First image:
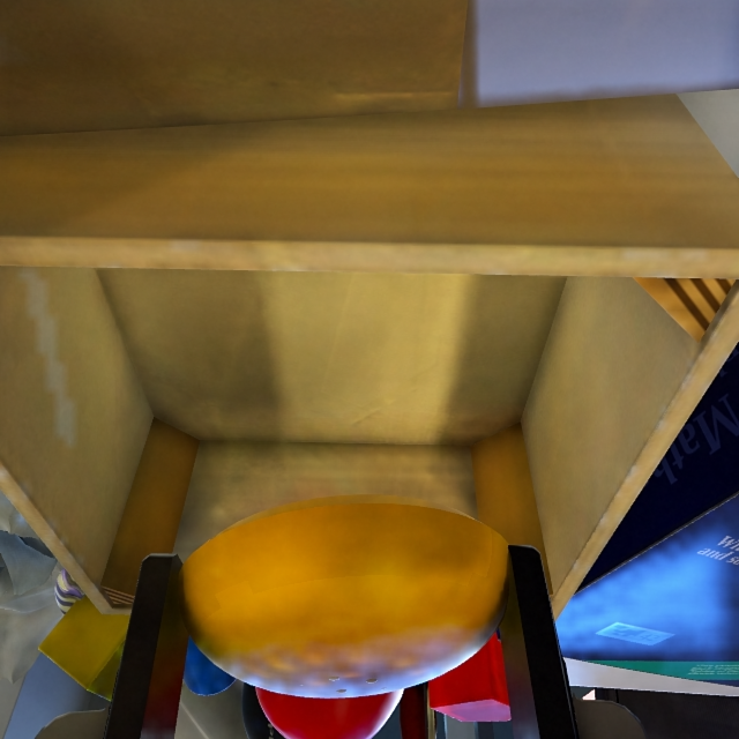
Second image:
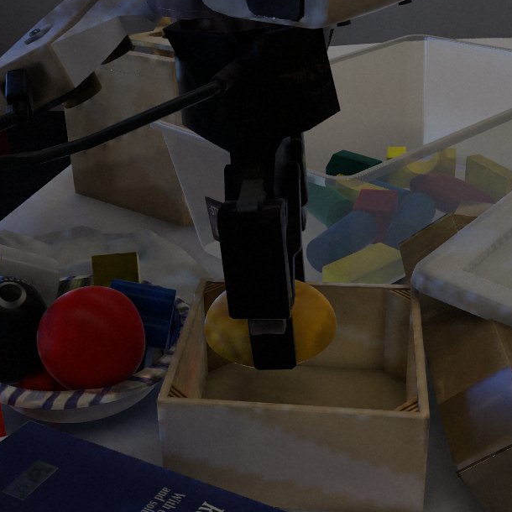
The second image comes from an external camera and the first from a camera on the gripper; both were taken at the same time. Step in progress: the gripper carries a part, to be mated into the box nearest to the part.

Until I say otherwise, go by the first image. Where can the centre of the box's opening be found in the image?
(317, 502)

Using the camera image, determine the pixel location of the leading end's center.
(347, 566)

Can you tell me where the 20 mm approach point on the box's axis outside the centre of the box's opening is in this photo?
(309, 596)

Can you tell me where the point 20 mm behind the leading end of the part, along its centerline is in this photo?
(352, 663)

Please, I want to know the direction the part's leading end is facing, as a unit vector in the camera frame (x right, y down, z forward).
[-0.08, -0.76, 0.65]

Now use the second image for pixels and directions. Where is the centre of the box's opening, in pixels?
(299, 338)

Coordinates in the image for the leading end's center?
(270, 331)

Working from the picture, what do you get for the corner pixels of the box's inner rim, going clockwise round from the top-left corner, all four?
(206, 281), (411, 287), (419, 412), (165, 397)

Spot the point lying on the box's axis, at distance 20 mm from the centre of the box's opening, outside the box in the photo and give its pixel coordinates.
(298, 306)

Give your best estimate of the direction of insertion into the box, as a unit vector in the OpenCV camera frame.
[0.06, 0.89, 0.46]

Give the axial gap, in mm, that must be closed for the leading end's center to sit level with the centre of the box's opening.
7 mm

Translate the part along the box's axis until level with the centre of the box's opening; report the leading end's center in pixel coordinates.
(270, 343)

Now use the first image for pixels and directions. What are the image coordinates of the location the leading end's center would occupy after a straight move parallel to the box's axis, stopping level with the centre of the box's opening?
(348, 536)

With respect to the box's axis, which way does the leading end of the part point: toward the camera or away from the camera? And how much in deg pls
toward, 1°

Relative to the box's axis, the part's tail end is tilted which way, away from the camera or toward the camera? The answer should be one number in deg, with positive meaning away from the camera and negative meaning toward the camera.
1

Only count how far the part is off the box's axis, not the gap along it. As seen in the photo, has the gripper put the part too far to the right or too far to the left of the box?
It has put it too far to the right.

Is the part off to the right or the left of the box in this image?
The right

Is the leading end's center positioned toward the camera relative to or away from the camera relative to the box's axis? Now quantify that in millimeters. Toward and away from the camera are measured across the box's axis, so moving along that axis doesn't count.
away, 14 mm

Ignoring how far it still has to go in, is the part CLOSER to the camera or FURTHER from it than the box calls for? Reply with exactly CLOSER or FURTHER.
FURTHER

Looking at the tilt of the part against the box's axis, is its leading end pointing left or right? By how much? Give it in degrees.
left, 5°
